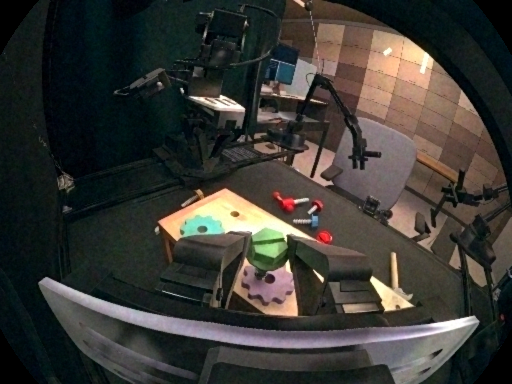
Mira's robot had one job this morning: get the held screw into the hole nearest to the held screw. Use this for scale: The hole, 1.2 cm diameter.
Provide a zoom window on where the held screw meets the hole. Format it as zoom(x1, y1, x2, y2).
zoom(210, 210, 310, 310)
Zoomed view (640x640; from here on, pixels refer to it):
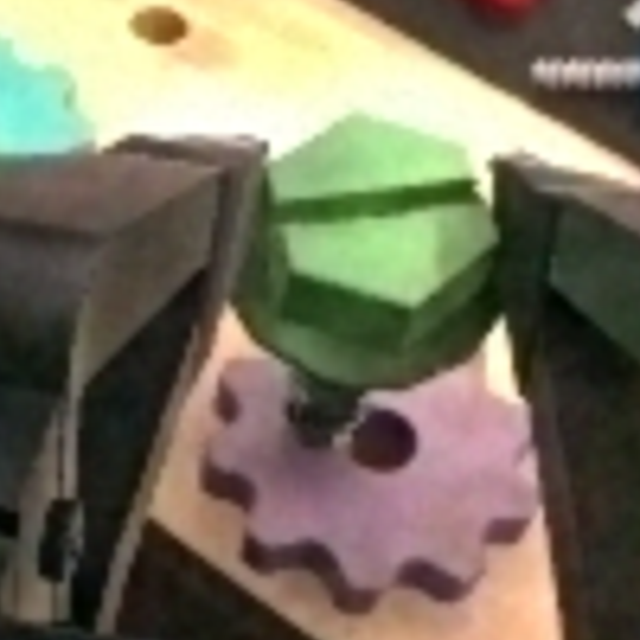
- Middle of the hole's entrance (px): (379,438)
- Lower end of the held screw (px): (317,418)
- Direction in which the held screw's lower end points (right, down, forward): [-0.10, 0.75, 0.66]
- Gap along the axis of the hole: 4 mm
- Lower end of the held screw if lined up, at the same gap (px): (384,425)
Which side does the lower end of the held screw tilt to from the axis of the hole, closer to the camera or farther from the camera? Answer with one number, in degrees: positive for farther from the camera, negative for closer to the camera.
10
